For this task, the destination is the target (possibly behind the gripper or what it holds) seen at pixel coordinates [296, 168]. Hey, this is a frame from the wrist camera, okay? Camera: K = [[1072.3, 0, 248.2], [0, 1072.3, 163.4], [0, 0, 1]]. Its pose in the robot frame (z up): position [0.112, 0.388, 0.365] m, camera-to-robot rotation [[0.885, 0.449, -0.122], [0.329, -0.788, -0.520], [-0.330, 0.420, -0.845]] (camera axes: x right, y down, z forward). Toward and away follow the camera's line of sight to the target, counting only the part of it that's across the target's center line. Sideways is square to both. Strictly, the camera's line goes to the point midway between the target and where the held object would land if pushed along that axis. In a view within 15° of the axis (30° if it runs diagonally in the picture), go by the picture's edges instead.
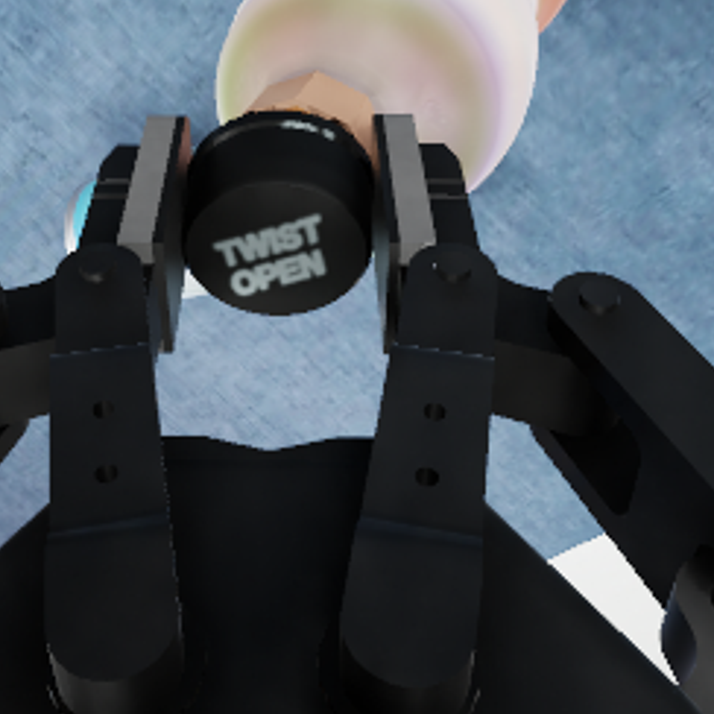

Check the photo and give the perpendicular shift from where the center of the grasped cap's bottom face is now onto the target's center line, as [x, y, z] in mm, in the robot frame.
[0.3, -0.5, 0.0]
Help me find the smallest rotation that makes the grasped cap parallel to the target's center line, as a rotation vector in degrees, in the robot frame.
[-6, -20, 0]
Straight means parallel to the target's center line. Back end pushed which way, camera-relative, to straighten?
Toward the camera.
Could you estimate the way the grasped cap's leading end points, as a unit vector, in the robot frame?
[-0.34, 0.10, -0.94]
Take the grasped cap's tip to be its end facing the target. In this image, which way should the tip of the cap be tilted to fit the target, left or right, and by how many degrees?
Right, 20 degrees
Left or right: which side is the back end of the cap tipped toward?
Right
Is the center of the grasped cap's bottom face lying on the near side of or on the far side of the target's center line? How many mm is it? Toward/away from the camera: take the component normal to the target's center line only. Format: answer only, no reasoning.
near side, 0.5 mm
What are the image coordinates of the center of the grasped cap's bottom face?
(280, 186)
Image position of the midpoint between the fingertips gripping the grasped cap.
(280, 179)
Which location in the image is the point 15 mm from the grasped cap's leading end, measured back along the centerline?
(278, 245)
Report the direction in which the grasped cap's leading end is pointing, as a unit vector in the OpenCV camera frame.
[0.04, -0.63, 0.78]
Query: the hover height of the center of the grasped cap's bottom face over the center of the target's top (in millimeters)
8.7 mm
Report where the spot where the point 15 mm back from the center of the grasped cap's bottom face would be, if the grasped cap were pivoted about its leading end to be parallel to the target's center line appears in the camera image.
(252, 227)
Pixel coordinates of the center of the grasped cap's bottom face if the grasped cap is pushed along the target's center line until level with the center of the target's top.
(295, 165)
